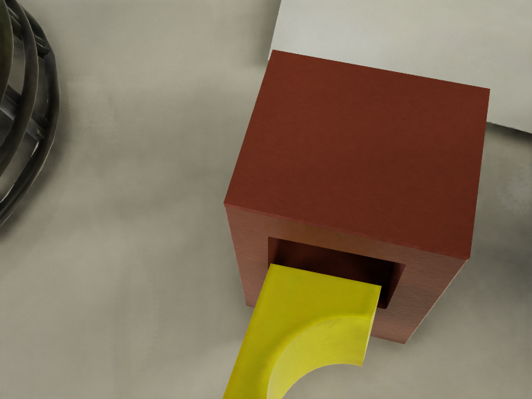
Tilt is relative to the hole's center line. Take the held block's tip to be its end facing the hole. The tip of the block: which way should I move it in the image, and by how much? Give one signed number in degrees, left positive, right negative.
3°
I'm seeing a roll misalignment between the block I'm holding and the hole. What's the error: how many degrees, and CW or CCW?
2° CCW
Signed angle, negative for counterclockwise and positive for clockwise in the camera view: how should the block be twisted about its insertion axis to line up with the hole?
2°
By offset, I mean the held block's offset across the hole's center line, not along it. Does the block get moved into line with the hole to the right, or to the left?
right
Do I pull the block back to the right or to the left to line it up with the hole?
right
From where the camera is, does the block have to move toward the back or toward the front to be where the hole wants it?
front
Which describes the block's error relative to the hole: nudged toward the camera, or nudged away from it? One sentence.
It's nudged away from the camera.
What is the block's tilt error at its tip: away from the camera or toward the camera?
The tip is off by 9° away from the camera.
